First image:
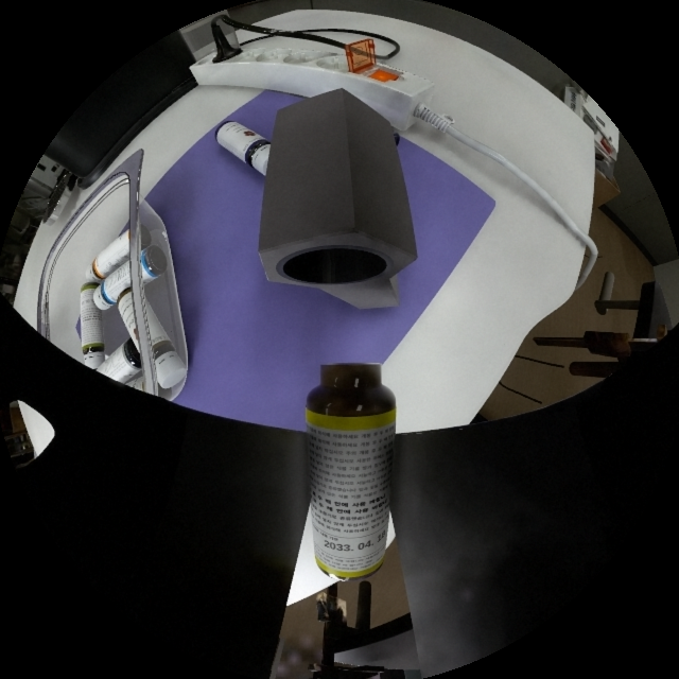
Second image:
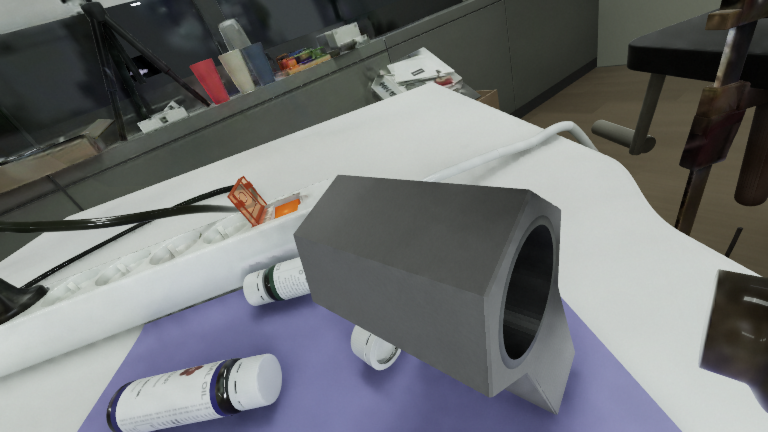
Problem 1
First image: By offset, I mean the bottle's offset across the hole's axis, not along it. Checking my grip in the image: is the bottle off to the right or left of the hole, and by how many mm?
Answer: Right, 3.2 mm
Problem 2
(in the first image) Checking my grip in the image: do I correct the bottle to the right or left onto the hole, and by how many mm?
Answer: Left, 3.2 mm
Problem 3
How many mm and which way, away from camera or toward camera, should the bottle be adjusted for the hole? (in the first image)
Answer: 1.9 mm away from the camera.
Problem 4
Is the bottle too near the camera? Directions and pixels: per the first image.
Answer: Yes
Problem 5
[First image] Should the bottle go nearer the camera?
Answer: No
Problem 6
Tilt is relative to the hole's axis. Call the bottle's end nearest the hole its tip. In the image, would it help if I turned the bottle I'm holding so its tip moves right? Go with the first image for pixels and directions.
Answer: No
